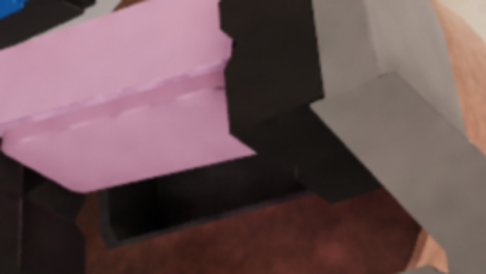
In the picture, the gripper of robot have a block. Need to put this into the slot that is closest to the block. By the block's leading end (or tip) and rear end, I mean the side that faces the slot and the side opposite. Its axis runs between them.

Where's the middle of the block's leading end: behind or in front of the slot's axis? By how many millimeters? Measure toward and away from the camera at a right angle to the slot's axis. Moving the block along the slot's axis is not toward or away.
4.0 mm in front

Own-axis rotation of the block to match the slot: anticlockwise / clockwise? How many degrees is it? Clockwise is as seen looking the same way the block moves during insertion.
2° anticlockwise

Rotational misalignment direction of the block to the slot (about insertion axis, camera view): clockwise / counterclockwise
clockwise

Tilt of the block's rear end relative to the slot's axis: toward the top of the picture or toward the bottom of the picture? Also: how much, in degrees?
10° up

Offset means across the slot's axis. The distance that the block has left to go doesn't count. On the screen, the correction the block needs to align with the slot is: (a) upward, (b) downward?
(b) downward

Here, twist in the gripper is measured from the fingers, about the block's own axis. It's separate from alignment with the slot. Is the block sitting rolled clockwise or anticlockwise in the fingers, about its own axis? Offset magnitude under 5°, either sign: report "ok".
Clockwise
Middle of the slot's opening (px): (211, 161)
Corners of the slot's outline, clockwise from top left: (107, 145), (324, 69), (336, 181), (109, 243)
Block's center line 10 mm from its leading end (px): (136, 88)
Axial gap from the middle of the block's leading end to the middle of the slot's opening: 9.2 mm
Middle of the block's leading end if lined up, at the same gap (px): (159, 144)
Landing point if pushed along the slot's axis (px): (244, 145)
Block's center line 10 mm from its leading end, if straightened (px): (131, 103)
